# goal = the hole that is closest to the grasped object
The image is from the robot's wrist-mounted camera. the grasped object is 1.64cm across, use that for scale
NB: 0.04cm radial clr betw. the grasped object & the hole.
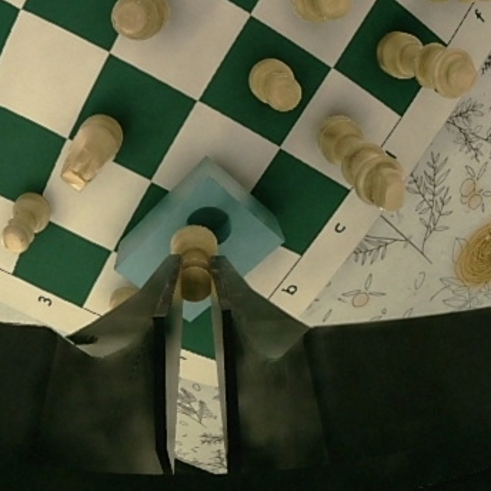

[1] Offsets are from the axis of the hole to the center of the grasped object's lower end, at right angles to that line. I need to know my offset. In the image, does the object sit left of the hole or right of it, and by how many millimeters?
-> Left of it, 5.7 mm
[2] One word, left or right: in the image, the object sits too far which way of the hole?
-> left
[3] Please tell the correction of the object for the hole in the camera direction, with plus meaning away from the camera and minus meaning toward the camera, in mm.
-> -2.7 mm
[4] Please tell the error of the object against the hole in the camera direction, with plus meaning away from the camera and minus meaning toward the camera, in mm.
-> +2.7 mm
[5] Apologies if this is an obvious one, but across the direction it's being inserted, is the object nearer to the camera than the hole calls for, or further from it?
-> further
